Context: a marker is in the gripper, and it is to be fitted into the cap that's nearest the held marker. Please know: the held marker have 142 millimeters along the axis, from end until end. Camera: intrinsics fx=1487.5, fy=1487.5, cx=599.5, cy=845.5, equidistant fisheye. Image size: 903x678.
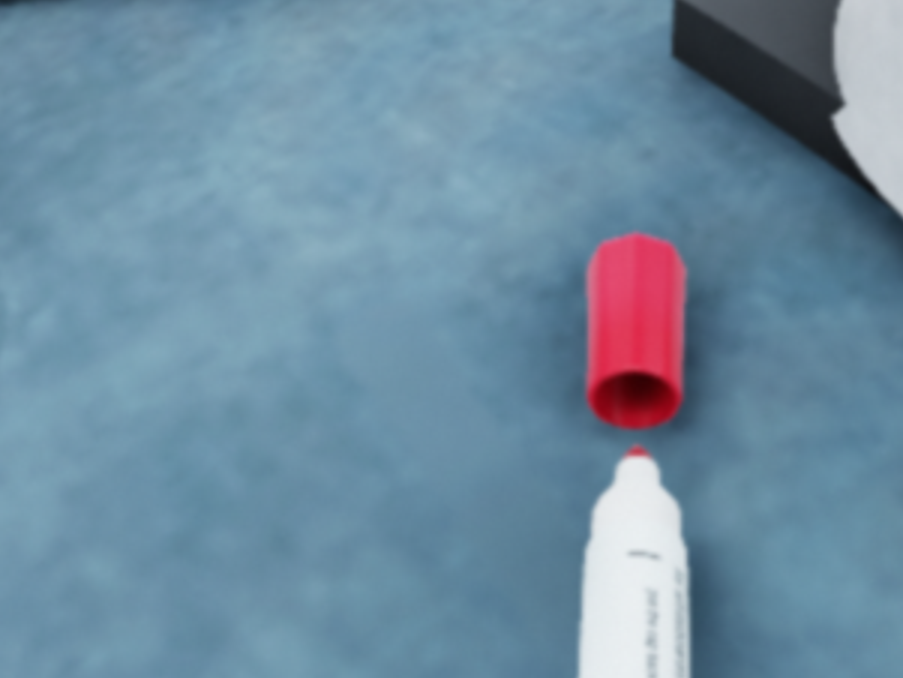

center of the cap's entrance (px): (634, 399)
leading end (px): (637, 449)
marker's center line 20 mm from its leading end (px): (636, 530)
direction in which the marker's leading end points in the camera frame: [0.03, -0.78, 0.63]
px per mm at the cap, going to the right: 6.2
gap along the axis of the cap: 13.0 mm
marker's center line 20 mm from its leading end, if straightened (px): (636, 553)
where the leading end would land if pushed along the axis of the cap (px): (638, 387)

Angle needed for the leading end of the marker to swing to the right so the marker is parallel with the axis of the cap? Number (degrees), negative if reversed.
0

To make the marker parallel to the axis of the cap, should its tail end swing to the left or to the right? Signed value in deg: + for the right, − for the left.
0

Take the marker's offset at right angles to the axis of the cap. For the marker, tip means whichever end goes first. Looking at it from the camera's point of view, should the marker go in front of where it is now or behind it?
behind

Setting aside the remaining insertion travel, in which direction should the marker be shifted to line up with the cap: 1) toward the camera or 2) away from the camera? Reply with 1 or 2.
2

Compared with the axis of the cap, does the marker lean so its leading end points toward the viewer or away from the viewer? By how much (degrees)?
away, 14°

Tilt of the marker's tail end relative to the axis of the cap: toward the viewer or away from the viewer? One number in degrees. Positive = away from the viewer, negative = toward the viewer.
-14
